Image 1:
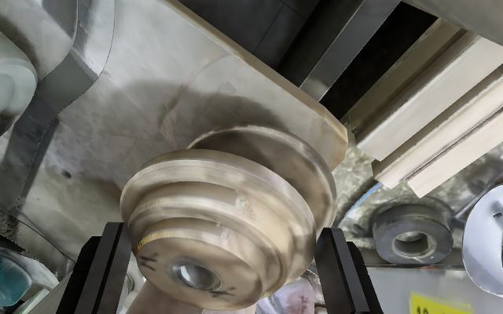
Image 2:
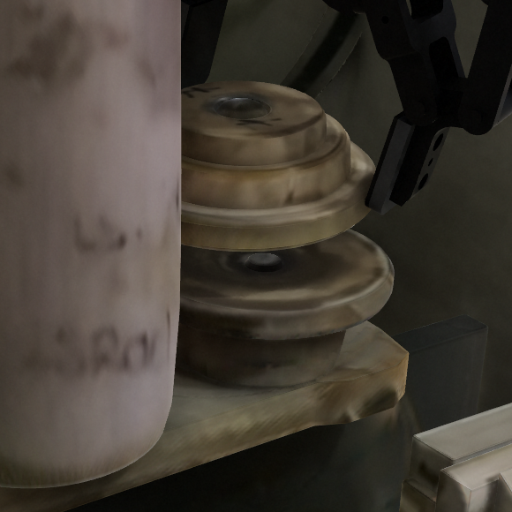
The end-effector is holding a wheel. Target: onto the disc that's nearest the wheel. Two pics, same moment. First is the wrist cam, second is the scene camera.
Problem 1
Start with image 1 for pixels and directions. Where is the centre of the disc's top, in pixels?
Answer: (251,202)

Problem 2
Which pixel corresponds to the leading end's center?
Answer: (220,222)

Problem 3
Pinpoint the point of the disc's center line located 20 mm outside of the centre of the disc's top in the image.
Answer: (242,226)

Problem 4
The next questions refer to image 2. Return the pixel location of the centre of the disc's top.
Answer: (264,256)

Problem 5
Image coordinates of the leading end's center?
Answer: (242,191)

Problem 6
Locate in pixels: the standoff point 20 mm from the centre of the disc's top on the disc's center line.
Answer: (267,204)

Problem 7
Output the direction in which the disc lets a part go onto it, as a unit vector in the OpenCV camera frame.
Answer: [-0.06, 0.93, 0.37]

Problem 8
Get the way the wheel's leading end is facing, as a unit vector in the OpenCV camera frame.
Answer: [-0.04, 0.88, 0.47]

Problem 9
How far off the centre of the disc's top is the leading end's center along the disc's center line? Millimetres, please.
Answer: 22 mm

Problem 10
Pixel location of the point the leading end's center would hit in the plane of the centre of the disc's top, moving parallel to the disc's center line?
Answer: (240,248)

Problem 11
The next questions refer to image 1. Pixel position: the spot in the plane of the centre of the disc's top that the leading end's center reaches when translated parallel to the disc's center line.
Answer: (231,195)

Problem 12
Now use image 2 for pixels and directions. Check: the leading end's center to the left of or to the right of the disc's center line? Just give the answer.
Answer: Left

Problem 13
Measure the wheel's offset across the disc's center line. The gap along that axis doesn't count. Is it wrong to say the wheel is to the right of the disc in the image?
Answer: Yes

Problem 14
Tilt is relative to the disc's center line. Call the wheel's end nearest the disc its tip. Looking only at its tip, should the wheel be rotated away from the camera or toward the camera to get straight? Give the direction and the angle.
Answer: Toward the camera, 6°

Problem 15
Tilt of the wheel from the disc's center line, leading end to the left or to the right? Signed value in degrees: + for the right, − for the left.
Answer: 1

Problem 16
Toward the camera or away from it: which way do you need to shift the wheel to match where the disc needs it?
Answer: Toward

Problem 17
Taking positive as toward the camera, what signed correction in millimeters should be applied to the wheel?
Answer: +7 mm
